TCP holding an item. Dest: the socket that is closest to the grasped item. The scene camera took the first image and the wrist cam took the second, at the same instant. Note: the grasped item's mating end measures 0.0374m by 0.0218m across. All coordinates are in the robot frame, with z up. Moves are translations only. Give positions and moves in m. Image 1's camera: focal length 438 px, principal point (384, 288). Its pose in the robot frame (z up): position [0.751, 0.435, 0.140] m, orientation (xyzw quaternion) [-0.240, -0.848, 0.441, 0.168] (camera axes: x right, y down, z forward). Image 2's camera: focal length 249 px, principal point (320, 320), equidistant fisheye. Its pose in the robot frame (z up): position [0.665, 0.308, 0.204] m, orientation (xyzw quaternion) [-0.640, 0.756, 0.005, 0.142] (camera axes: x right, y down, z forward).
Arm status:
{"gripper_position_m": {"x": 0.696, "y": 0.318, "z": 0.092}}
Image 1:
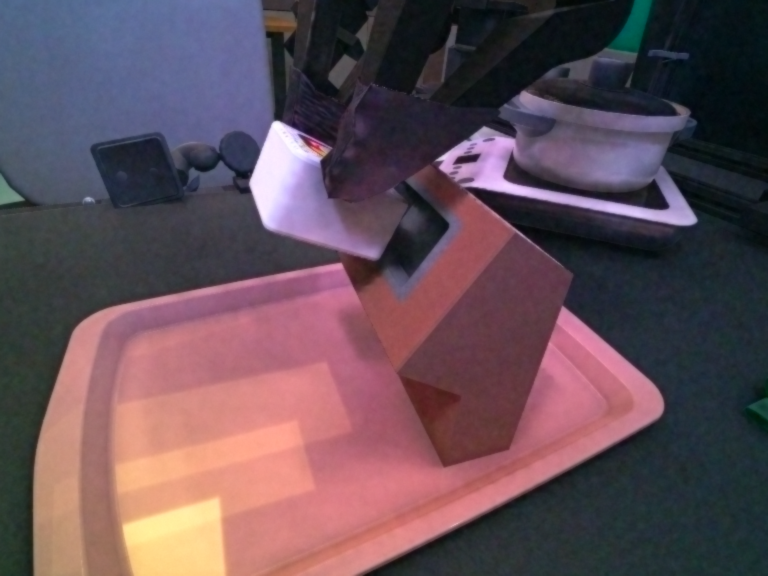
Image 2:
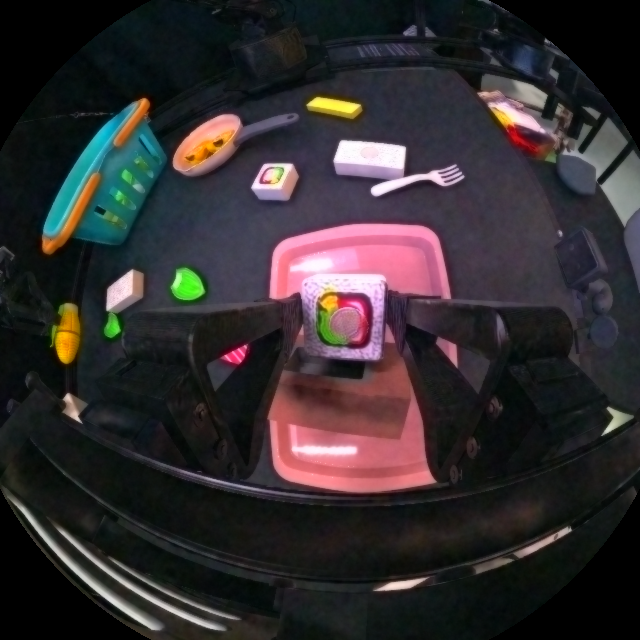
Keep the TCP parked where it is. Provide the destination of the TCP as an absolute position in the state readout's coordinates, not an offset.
{"x": 0.696, "y": 0.318, "z": 0.092}
